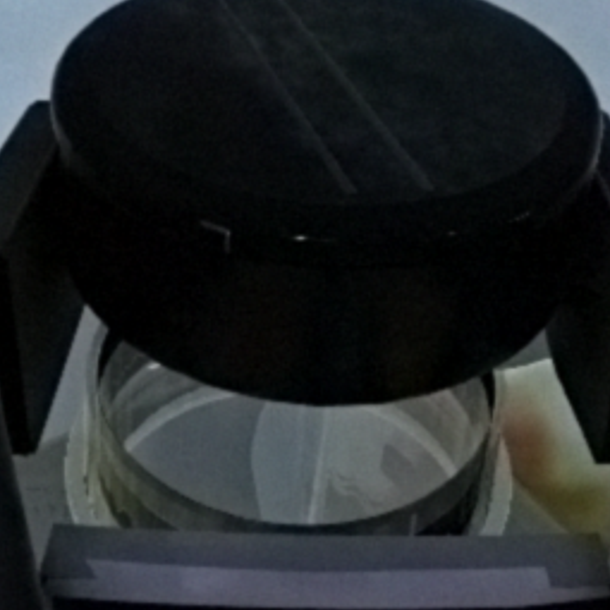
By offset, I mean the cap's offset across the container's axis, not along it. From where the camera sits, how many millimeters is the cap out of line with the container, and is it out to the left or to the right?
0.9 mm, to the right
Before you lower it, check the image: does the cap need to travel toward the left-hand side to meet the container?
Yes
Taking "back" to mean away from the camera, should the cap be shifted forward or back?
forward
